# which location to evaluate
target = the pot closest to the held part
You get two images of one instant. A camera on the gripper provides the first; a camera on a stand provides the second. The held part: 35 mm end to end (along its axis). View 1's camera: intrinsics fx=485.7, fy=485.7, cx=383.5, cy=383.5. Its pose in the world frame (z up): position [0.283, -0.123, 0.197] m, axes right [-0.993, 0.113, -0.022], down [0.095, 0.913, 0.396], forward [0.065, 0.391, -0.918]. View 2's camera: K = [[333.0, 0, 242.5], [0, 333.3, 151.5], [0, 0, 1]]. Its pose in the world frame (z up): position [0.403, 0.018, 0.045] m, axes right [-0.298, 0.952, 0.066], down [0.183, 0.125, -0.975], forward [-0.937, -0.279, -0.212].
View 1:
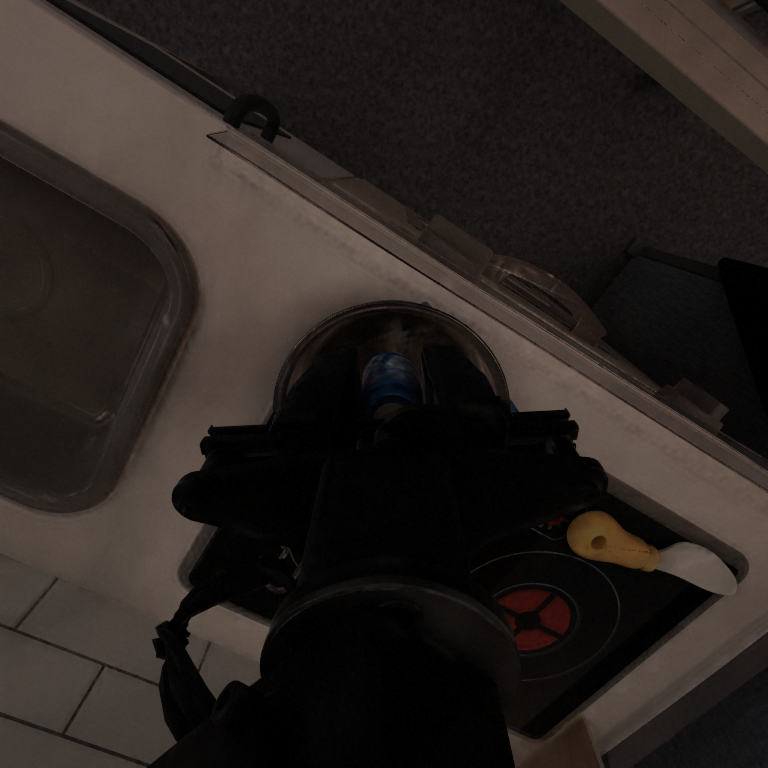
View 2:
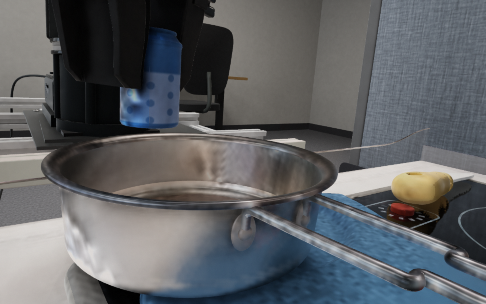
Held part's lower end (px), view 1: (391, 377)
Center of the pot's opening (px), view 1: (390, 417)
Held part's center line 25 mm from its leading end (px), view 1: (391, 406)
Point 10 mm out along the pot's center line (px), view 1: (390, 429)
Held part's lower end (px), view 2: (149, 124)
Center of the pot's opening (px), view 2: (197, 155)
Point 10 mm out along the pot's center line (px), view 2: (198, 127)
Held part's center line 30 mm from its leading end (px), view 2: (151, 43)
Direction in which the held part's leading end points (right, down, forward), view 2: [-0.08, 0.98, 0.20]
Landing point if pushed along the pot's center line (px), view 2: (149, 146)
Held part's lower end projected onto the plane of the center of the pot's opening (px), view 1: (391, 369)
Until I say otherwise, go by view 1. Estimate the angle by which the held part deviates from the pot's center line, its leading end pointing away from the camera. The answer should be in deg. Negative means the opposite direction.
0
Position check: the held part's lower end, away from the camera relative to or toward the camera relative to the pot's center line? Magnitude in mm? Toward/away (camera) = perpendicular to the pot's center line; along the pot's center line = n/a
Toward, 21.5 mm
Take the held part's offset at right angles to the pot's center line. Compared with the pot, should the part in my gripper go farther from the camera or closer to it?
It should go farther from the camera.
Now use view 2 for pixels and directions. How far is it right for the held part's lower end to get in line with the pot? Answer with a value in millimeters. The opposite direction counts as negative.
17.6
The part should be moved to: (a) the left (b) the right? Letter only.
b
